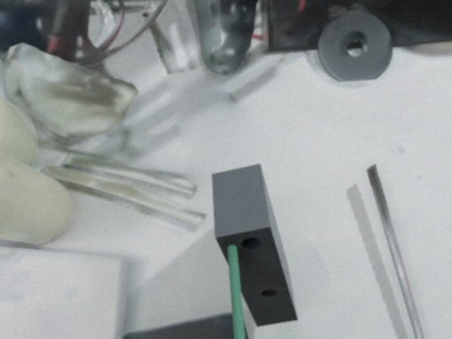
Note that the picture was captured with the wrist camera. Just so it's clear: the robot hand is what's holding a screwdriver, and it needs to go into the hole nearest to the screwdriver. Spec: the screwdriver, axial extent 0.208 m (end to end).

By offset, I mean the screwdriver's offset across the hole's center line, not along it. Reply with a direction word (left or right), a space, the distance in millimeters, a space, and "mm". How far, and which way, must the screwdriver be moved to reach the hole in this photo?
right 9 mm
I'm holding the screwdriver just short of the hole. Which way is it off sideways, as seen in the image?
Left.
